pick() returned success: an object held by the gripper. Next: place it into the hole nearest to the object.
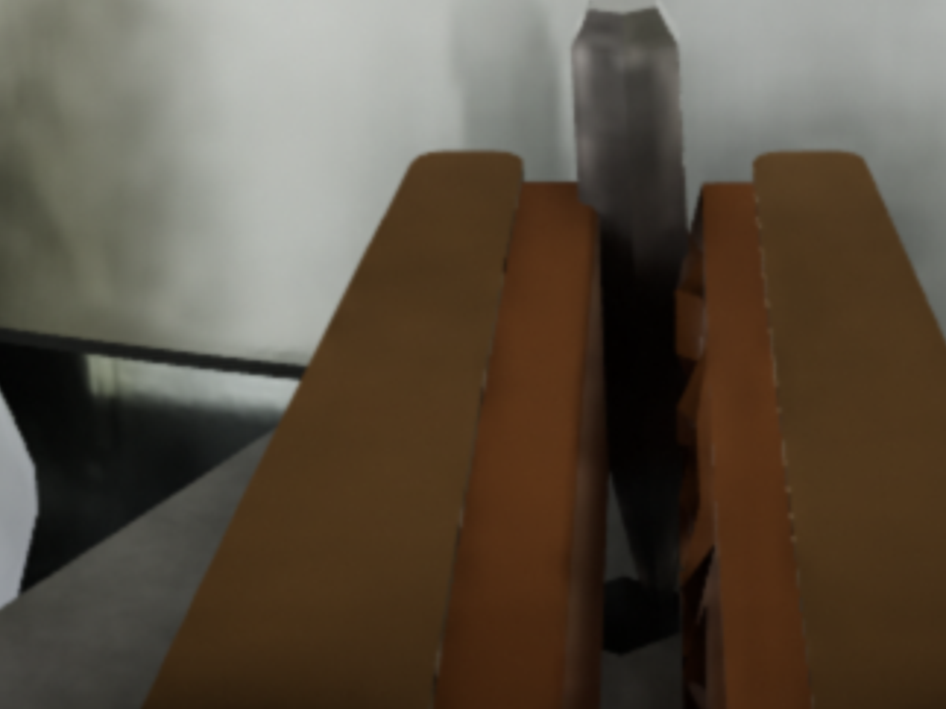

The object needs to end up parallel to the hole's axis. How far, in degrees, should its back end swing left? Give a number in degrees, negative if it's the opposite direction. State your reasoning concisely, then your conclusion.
Leading end at (659, 600)
20 mm back along its center line: (631, 164)
If it were straight, that would be at (636, 165)
The difference has a component of 5.0 px left
At about 26.75 px/mm, that's 5.0 / 26.75 = 0.2 mm
Its back end leans asin(0.2 / 20) = 1° that way, so its leading end points right
=> -1
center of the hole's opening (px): (622, 614)
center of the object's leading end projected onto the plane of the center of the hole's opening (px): (660, 611)
